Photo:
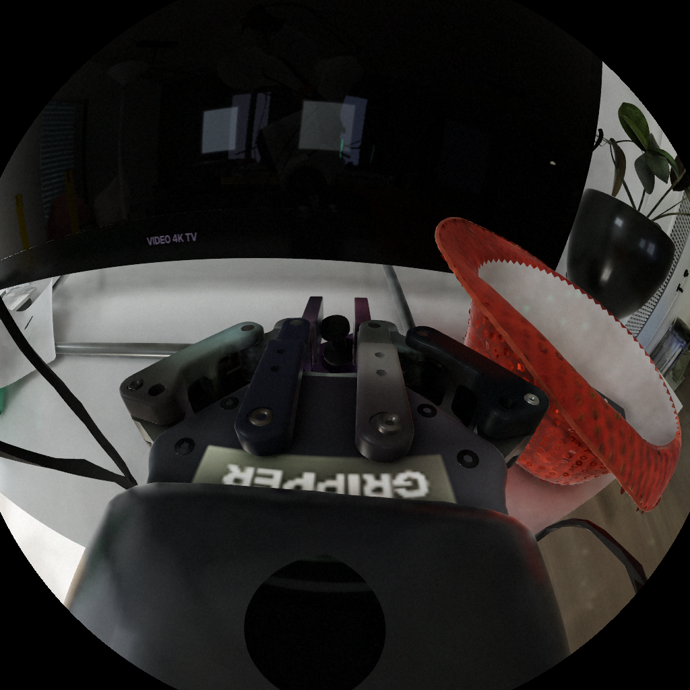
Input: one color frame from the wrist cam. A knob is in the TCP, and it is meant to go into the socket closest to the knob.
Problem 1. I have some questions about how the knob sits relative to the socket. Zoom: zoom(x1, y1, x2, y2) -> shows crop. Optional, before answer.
zoom(300, 310, 400, 410)
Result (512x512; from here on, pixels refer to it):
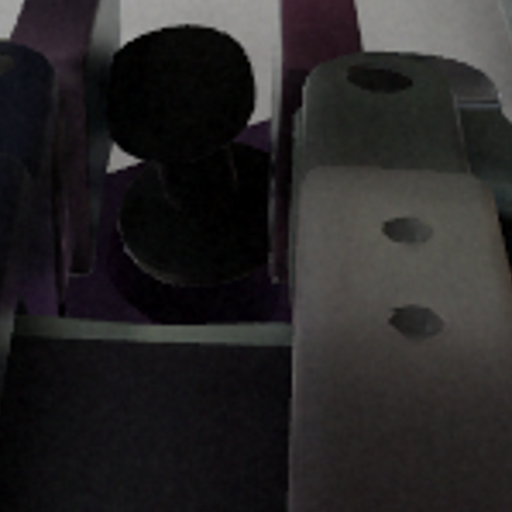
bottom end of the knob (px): (210, 221)
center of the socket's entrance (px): (202, 260)
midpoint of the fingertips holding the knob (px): (194, 23)
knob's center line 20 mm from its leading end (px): (175, 87)
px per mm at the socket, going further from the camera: 6.3
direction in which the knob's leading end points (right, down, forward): [0.17, 0.69, 0.70]
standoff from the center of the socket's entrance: 4.5 mm
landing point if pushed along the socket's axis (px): (205, 250)
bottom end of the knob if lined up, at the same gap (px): (206, 231)

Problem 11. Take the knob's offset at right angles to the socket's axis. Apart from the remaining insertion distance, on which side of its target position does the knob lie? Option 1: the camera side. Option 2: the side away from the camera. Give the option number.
2

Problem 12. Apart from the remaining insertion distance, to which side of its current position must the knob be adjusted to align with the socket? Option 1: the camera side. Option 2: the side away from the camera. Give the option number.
1

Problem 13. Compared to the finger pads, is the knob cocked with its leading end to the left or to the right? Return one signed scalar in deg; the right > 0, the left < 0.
11

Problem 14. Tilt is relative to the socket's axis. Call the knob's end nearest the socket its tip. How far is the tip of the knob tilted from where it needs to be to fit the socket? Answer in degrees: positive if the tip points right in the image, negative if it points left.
+16°

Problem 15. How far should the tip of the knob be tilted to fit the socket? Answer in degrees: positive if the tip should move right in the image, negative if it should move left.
-16°

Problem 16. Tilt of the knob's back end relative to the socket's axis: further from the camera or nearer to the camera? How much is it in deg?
nearer, 6°
